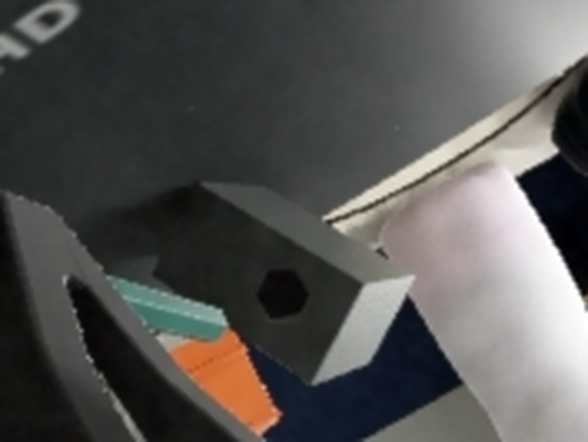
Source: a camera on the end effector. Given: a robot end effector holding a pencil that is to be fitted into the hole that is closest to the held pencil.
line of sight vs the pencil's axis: 27°
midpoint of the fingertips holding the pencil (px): (3, 218)

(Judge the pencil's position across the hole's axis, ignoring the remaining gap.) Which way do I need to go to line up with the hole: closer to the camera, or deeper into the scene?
Closer to the camera.

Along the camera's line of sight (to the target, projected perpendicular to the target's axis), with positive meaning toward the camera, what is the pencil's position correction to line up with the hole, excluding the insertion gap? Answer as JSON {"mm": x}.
{"mm": 5.0}
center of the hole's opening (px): (282, 295)
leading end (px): (213, 326)
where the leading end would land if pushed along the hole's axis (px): (265, 316)

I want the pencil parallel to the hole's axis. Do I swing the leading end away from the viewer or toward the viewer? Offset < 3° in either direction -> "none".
toward

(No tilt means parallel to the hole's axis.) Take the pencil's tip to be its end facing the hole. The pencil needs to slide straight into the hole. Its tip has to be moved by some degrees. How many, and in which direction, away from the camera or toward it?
6 degrees, toward the camera.
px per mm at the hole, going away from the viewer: 4.0

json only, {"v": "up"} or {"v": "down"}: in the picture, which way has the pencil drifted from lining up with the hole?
{"v": "down"}

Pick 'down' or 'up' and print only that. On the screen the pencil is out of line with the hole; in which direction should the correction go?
up

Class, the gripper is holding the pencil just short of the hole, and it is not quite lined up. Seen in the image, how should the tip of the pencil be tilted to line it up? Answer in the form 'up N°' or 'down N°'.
up 11°

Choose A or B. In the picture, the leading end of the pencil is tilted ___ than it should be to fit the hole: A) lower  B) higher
A
